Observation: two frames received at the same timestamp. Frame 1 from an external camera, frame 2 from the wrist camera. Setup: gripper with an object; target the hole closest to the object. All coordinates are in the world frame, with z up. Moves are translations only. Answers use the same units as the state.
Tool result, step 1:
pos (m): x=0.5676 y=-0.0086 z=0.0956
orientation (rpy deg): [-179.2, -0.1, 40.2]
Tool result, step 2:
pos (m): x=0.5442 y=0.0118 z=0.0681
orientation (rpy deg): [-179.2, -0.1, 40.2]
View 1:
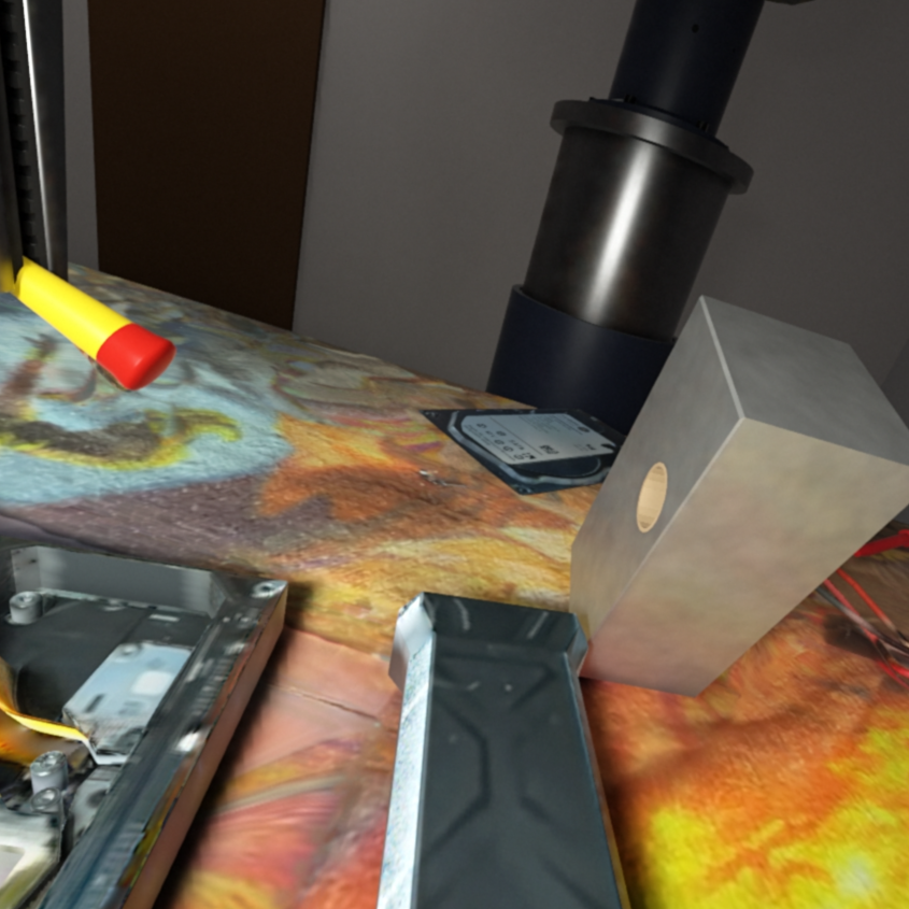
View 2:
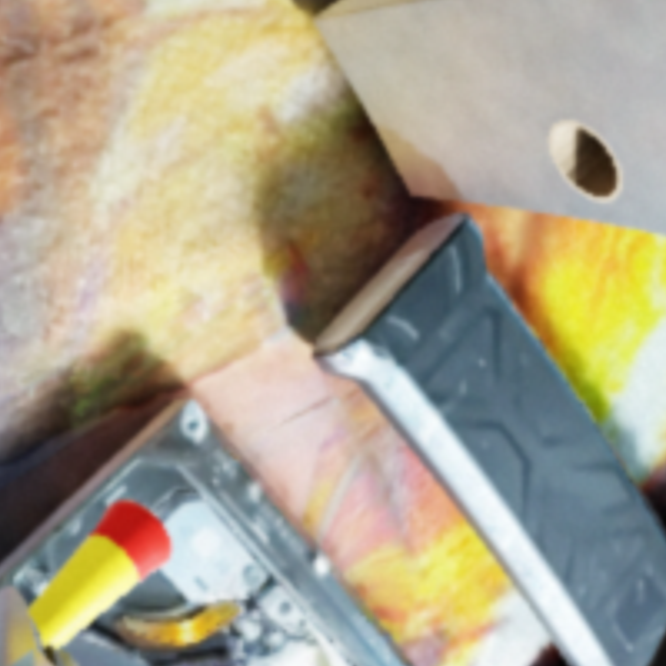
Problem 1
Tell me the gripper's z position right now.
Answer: 0.0681
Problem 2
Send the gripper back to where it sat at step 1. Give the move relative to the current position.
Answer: x=0.0234 y=-0.0204 z=0.0275
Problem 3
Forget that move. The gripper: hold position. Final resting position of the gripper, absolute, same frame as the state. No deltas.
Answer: x=0.5442 y=0.0118 z=0.0681
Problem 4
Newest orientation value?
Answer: [-179.2, -0.1, 40.2]
